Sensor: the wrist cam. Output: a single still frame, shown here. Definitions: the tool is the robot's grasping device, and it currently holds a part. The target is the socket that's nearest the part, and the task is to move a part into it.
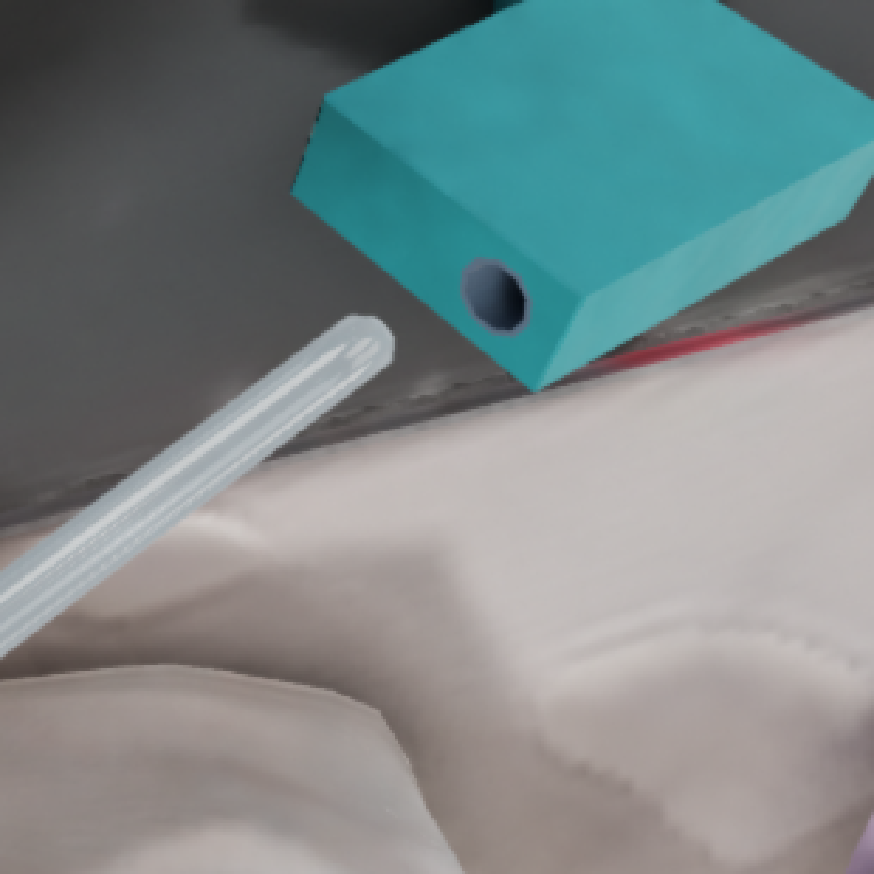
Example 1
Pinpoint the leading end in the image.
[379, 331]

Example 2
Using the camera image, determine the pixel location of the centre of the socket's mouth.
[495, 297]

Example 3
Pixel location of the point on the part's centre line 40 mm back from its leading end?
[121, 524]

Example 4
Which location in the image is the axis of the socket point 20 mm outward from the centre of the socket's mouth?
[364, 367]

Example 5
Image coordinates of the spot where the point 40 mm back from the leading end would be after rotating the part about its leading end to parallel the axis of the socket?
[94, 482]

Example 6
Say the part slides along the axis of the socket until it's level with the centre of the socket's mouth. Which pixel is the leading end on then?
[490, 273]

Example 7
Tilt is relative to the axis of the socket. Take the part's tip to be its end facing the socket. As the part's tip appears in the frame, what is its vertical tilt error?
Tip tilted up

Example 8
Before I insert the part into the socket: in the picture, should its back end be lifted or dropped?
Lifted

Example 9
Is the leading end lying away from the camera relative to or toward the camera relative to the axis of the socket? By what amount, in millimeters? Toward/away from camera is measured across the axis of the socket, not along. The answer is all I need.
Toward, 1 mm

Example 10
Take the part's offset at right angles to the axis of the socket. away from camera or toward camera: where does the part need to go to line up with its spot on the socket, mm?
away from camera, 1 mm
